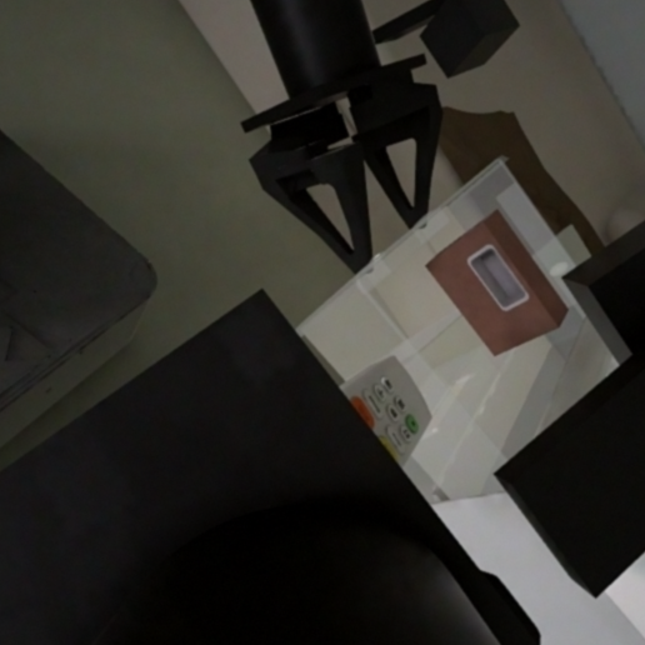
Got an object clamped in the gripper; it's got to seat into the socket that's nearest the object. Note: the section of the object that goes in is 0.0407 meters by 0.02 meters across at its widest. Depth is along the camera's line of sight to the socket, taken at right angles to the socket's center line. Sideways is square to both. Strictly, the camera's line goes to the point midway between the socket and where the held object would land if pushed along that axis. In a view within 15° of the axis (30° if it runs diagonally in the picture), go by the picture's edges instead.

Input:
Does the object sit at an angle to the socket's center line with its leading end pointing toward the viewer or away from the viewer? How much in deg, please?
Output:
Away, 9.2 degrees

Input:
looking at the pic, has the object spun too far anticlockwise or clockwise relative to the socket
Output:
clockwise

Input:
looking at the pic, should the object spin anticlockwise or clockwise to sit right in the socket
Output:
anticlockwise
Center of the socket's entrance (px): (497, 278)
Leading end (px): (403, 389)
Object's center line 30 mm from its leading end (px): (374, 421)
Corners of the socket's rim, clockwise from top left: (468, 262), (491, 246), (527, 296), (503, 308)
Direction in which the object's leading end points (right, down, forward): [0.45, -0.46, 0.77]
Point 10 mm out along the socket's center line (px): (492, 285)
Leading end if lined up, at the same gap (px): (407, 392)
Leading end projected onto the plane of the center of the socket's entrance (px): (494, 276)
